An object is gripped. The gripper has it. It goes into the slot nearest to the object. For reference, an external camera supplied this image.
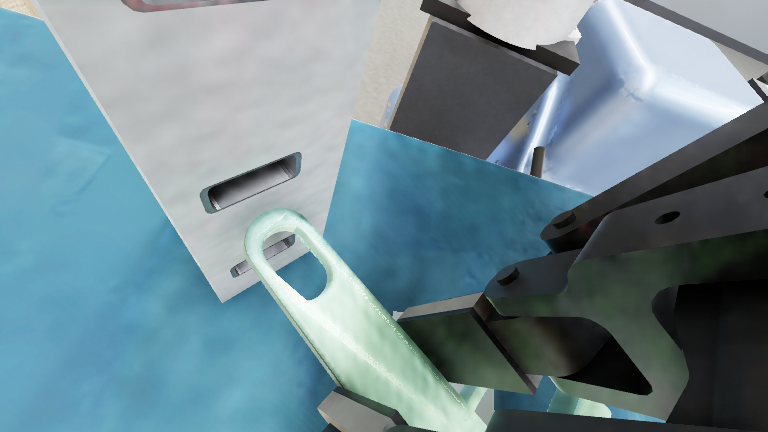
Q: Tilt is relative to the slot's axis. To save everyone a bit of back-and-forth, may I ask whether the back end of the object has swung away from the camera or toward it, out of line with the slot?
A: Away
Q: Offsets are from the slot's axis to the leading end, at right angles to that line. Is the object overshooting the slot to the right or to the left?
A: left
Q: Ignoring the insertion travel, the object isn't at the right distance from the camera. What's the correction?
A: Bring it closer to the camera.
